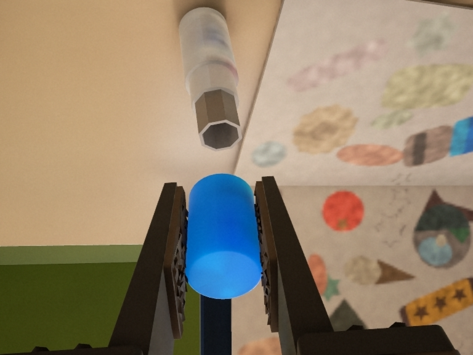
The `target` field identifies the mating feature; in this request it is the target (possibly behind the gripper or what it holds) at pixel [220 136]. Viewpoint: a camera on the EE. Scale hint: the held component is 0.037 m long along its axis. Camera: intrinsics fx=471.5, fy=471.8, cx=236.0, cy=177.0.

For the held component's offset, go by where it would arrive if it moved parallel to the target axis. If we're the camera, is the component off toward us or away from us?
toward us
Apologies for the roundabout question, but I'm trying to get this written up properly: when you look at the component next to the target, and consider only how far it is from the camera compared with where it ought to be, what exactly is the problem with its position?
It's too close to the camera
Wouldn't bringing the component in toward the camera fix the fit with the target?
No
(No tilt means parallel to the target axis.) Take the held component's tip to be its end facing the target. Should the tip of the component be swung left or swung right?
It should be swung left.
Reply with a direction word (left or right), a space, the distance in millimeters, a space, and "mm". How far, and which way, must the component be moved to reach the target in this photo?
right 3.6 mm
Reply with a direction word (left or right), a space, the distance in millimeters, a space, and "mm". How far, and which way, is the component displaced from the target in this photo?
left 3.6 mm
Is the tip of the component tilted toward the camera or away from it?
away
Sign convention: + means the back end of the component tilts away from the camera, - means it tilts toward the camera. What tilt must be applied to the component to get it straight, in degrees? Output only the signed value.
+14
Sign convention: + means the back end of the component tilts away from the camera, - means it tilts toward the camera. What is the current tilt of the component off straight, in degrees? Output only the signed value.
-14
